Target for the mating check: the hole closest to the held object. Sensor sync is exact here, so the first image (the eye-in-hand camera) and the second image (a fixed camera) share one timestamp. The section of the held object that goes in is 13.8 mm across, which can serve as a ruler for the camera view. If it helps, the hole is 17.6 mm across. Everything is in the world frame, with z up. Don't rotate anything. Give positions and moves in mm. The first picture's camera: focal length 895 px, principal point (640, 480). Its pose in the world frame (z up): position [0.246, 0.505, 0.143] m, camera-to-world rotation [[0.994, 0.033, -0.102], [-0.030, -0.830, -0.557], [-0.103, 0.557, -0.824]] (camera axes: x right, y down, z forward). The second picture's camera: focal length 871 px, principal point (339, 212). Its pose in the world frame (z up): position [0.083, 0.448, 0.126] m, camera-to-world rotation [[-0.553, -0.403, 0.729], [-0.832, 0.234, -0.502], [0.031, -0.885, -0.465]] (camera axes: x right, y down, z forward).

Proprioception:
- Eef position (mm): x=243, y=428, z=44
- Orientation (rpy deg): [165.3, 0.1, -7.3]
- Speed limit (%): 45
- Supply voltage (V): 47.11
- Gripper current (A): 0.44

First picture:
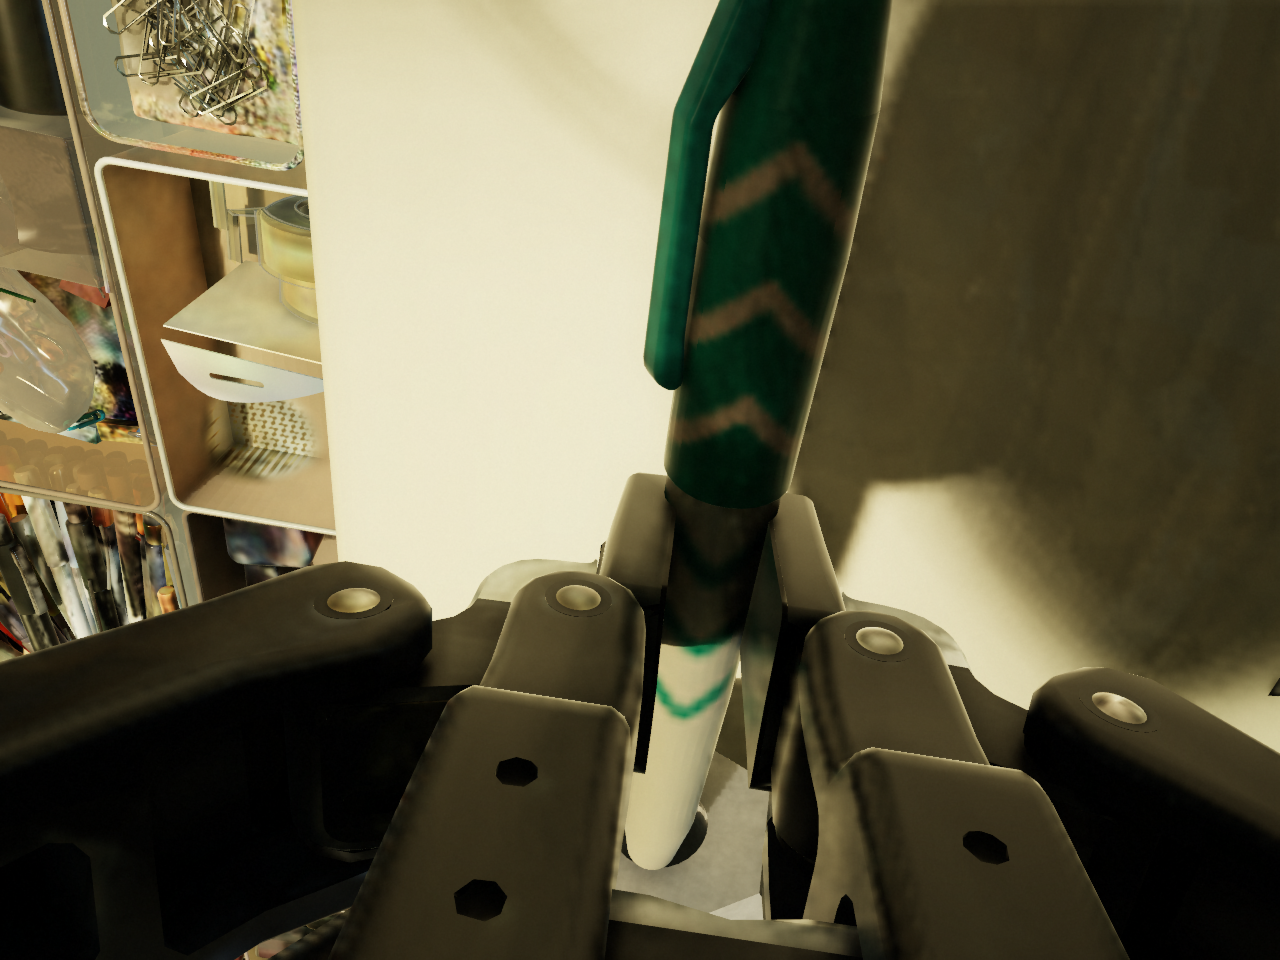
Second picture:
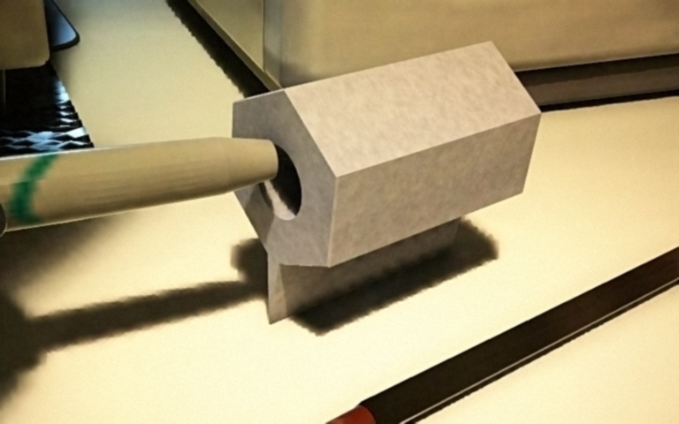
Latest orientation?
[165.3, 0.1, -7.3]
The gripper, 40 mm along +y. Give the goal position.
x=243, y=468, z=44
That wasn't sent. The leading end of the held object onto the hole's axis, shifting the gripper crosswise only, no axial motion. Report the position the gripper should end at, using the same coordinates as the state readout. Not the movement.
x=244, y=428, z=37
